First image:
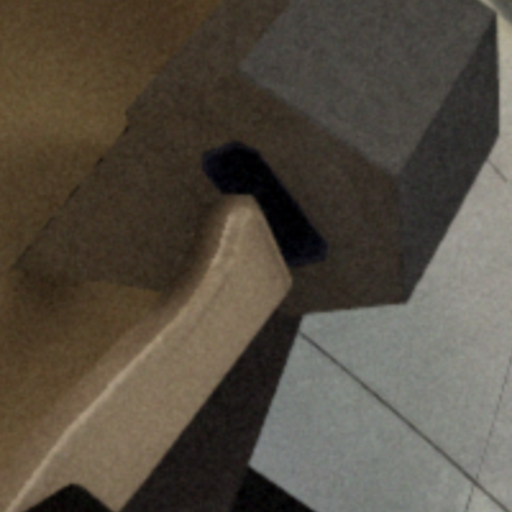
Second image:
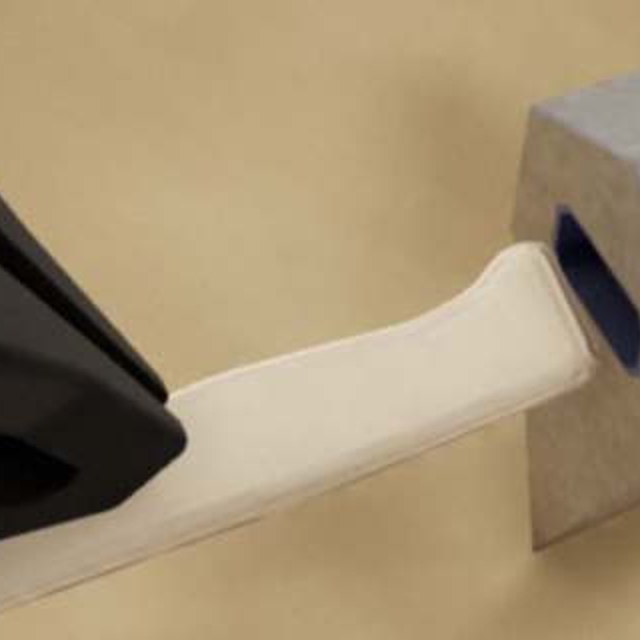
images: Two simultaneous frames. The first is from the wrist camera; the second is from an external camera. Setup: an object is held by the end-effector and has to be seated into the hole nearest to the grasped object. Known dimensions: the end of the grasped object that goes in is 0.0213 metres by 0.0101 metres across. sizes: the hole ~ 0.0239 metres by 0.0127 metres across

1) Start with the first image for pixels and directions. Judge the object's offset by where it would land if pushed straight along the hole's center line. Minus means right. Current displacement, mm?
-2 mm
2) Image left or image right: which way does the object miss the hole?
Image right
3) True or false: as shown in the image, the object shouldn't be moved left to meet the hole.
False
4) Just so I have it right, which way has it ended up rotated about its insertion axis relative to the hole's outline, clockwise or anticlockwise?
Clockwise
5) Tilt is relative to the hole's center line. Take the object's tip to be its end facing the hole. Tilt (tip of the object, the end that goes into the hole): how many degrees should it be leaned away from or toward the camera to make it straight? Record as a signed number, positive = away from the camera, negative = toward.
2°
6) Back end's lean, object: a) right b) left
b
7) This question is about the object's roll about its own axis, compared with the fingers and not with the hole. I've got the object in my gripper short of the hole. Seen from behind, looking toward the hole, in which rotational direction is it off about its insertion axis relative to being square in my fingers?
Clockwise
